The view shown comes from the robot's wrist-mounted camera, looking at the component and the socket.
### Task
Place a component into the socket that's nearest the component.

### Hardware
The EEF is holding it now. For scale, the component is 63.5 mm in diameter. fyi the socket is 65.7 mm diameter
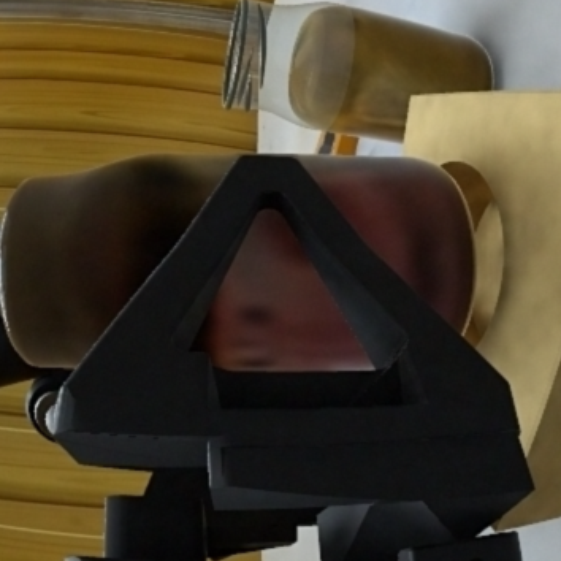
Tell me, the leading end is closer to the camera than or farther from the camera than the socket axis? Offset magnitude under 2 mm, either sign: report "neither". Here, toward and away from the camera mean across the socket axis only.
Closer
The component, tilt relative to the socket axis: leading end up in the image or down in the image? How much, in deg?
Up, 6°
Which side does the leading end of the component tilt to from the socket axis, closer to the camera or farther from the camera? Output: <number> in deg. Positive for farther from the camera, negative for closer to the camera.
-3
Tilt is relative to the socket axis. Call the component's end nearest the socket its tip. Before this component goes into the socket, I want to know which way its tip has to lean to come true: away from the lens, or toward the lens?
Away from the lens
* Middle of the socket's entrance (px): (441, 263)
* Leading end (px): (434, 262)
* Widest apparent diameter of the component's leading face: 187 px
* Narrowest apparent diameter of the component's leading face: 83 px
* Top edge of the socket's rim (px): (448, 161)
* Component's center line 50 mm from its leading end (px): (271, 266)
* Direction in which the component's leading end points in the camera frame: [0.98, -0.02, 0.19]
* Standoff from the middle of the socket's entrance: 5 mm
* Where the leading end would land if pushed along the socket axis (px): (449, 264)
